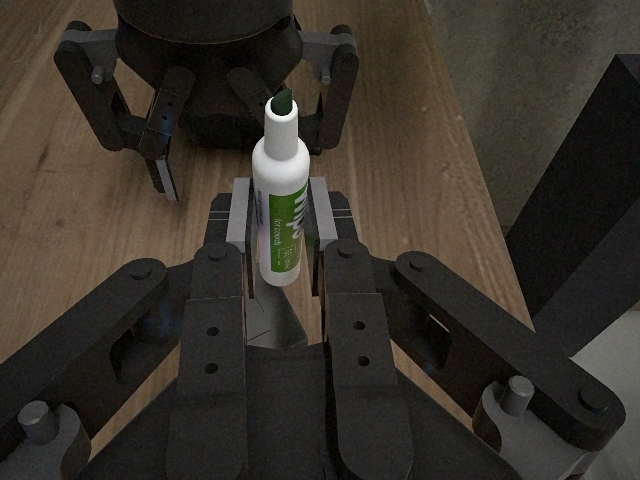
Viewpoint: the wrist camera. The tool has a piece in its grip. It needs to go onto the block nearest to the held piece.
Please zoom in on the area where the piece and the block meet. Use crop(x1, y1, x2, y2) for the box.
crop(110, 110, 450, 450)
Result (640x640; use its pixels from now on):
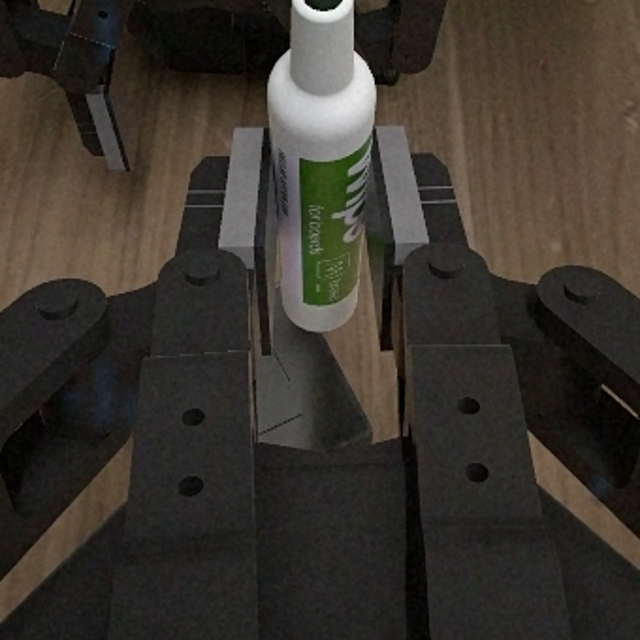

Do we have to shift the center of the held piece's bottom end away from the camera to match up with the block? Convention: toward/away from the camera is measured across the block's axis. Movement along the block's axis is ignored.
No

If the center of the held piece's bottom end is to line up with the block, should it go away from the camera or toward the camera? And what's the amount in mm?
Toward, 6.0 mm

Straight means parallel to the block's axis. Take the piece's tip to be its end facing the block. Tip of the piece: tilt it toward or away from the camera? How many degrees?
Toward, 13°
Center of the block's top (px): (237, 387)
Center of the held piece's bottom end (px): (319, 296)
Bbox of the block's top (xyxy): [106, 275, 375, 523]
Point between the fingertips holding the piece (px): (321, 191)
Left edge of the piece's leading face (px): (282, 301)
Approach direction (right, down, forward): [-0.05, 0.60, 0.80]
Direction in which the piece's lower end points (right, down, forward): [-0.08, 0.40, 0.91]
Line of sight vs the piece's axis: 20°
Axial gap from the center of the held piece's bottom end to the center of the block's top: 28.9 mm
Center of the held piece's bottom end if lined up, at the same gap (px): (226, 329)
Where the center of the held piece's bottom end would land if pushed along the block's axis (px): (321, 356)
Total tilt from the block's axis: 13°
